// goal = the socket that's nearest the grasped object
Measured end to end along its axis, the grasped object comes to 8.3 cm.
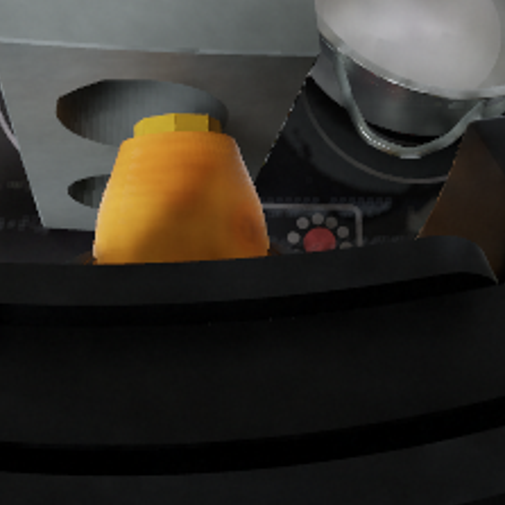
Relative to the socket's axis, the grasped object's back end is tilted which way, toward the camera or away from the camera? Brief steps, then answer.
If it were straight, the grasped object would be seen about 67° from end-on
It's seen about 75° from end-on
Its back end leans 75 - 67 = 8° away from the camera, so its leading end points toward the camera
Final answer: Away

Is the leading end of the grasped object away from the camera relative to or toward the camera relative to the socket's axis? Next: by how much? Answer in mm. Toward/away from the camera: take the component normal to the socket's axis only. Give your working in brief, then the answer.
Leading end at [177, 123], socket at [141, 117]
Gap along the axis ≈ 1.7 mm
Pushed straight in, it lands at [177, 116]
Its miss has a component of 1.3 px toward the camera
Scale that way ≈ 1.81 px/mm
Offset = 1.3 / 1.81 = 0.7 mm
Final answer: 0.7 mm toward

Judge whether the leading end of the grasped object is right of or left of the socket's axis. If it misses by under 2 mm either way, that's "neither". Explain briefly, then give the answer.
Leading end at [177, 123], socket at [141, 117]
Gap along the axis ≈ 1.7 mm
Pushed straight in, it lands at [177, 116]
Its miss has a component of 36.0 px right
Scale that way ≈ 4.55 px/mm
Offset = 36.0 / 4.55 = 7.9 mm
Final answer: Right
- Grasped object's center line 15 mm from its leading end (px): [179, 190]
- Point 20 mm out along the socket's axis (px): [139, 202]
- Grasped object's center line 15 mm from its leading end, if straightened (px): [177, 187]
